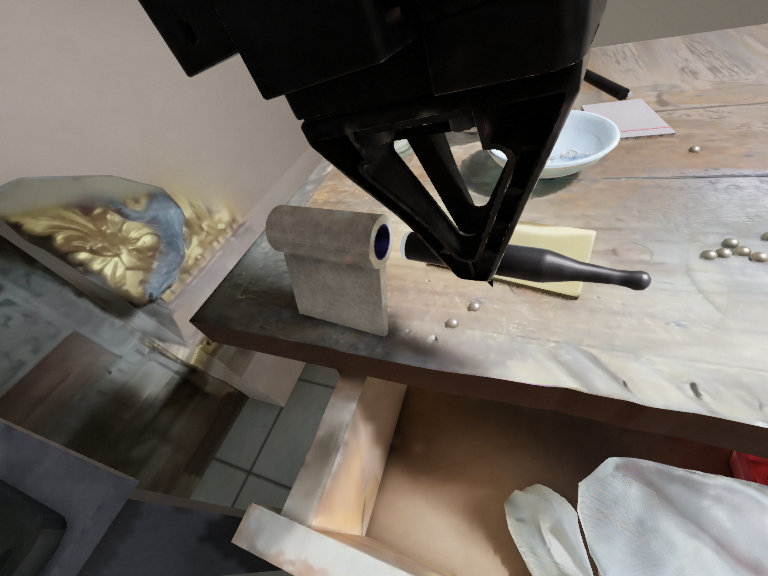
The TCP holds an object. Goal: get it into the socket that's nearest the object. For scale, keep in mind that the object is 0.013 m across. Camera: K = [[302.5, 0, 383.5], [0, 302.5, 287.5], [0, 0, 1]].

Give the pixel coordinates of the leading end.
[404, 244]
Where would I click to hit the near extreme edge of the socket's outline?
[375, 241]
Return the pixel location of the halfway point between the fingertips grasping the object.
[480, 259]
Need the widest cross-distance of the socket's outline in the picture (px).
33 px
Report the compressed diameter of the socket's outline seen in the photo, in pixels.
14 px
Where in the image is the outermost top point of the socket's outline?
[384, 225]
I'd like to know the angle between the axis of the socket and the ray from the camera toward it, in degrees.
65°
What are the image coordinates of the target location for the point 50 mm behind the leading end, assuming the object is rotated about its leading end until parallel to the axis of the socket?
[521, 260]
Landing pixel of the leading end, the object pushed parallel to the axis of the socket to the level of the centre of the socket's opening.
[381, 241]
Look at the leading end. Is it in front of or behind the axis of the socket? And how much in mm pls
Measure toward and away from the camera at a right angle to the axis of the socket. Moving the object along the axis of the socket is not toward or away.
In front, 1 mm
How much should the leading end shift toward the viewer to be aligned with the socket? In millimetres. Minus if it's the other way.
-1
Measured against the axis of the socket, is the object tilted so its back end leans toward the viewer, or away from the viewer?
Toward
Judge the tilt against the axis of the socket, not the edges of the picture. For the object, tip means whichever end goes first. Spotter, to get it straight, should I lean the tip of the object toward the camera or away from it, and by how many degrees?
Toward the camera, 5°
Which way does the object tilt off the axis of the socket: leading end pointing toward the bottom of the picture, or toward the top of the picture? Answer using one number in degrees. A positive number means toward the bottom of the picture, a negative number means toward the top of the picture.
-1
